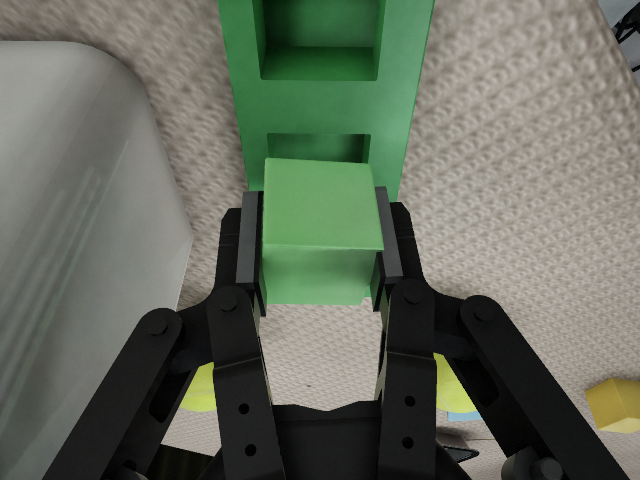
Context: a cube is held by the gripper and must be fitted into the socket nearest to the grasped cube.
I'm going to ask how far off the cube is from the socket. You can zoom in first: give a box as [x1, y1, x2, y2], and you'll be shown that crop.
[170, 40, 450, 320]
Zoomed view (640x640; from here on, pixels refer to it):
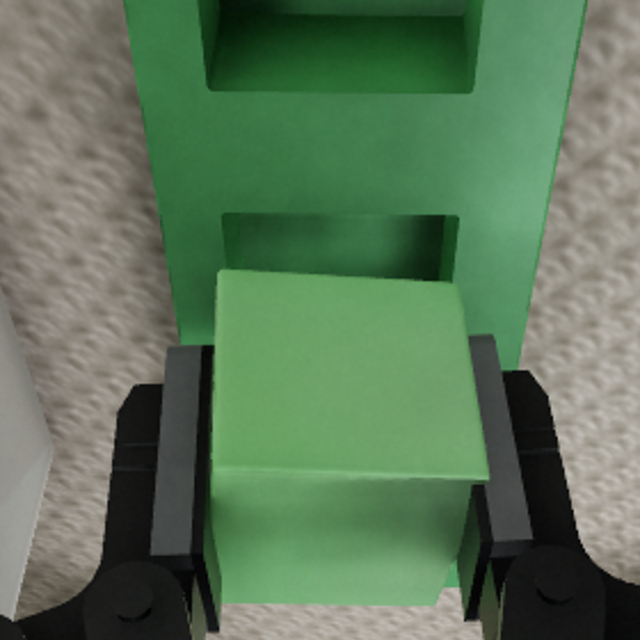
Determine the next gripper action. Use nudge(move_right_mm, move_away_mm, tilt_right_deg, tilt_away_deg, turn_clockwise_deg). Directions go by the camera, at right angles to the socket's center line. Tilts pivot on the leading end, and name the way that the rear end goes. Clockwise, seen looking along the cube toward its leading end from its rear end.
nudge(2.0, 2.3, -4, -3, -7)
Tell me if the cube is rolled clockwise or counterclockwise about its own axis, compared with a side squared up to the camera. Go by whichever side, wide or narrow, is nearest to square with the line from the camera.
clockwise
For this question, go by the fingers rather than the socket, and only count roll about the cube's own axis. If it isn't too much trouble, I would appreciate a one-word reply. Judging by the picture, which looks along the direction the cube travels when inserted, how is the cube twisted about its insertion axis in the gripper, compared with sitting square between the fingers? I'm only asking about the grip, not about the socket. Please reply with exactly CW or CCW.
CW
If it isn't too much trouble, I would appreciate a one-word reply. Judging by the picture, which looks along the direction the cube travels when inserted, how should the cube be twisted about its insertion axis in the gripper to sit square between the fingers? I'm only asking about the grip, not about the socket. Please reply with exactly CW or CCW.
CCW
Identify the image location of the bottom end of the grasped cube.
[326, 354]
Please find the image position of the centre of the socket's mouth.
[340, 302]
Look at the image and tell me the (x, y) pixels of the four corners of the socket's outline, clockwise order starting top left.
[220, 212], [459, 215], [441, 379], [238, 377]
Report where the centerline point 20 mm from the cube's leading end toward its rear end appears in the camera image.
[332, 455]
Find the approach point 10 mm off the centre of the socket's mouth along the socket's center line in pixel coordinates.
[339, 344]
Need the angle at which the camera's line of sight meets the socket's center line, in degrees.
43
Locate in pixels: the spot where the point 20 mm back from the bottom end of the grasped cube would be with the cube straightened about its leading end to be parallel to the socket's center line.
[323, 450]
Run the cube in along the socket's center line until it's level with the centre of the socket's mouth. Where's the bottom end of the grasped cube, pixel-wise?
[328, 292]
